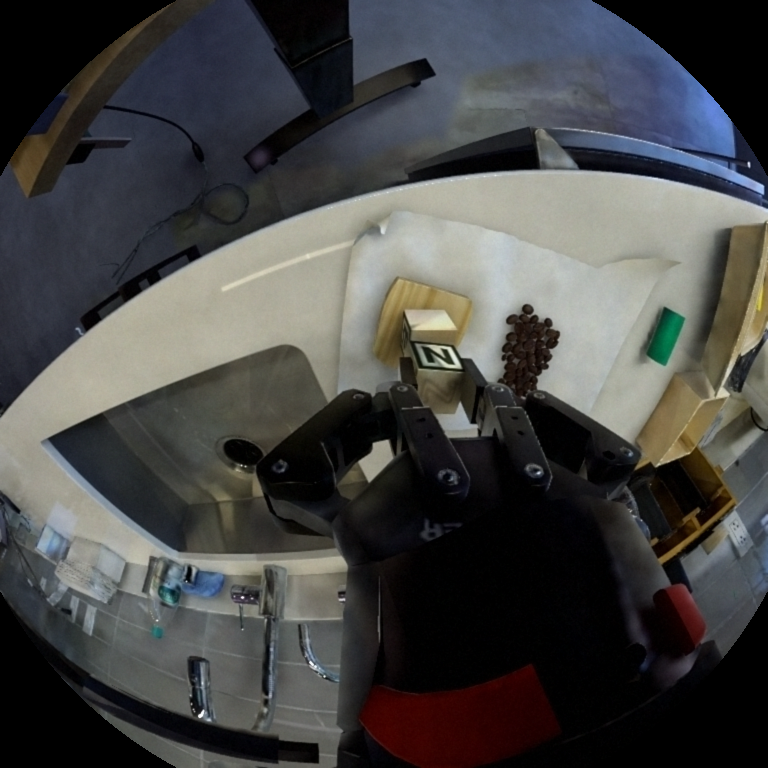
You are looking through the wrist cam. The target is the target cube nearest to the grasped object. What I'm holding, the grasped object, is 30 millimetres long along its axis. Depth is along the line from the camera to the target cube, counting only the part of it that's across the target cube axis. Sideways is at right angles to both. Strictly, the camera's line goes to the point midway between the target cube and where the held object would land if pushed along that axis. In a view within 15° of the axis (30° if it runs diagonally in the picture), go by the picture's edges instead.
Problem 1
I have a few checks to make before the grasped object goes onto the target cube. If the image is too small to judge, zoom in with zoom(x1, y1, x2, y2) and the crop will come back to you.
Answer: zoom(360, 300, 490, 430)
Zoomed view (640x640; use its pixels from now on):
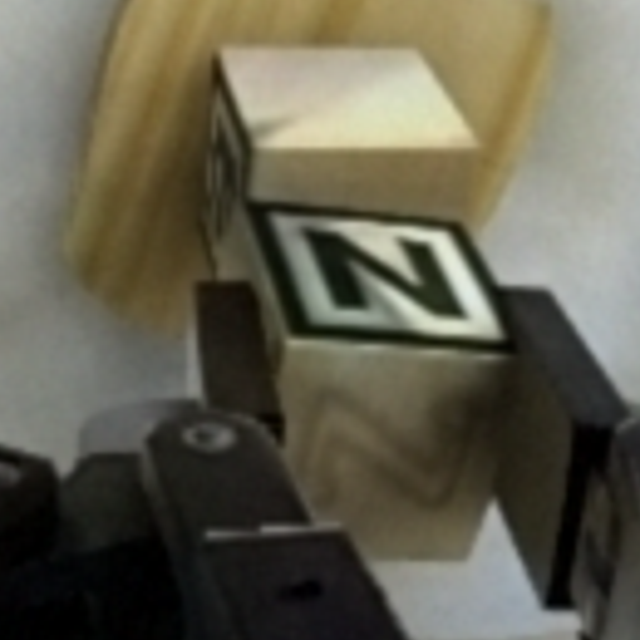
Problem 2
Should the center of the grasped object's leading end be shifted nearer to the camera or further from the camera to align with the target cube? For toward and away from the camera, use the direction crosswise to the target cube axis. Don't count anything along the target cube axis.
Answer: nearer
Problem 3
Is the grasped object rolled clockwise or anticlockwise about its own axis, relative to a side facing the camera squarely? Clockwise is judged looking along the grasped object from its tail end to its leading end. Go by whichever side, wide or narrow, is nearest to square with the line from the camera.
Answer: clockwise
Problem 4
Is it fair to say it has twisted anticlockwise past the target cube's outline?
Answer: No
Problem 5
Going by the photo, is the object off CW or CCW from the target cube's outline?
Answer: It's off 6° CW.
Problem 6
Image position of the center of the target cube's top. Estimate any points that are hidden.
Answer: [353, 248]
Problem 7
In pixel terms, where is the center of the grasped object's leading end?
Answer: [325, 308]
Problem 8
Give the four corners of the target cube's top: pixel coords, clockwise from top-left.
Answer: [247, 142], [482, 145], [446, 343], [229, 347]
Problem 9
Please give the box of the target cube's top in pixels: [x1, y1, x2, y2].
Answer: [229, 142, 482, 347]
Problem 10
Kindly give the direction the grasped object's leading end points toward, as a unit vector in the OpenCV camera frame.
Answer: [-0.09, -0.61, 0.79]
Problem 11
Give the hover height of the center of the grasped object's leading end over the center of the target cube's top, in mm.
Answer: 4.0 mm
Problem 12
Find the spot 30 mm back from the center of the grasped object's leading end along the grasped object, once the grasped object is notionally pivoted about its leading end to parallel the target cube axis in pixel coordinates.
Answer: [379, 457]
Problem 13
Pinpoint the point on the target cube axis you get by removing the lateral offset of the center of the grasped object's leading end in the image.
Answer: [360, 264]
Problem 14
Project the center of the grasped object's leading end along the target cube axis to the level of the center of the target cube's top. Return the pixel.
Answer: [319, 291]
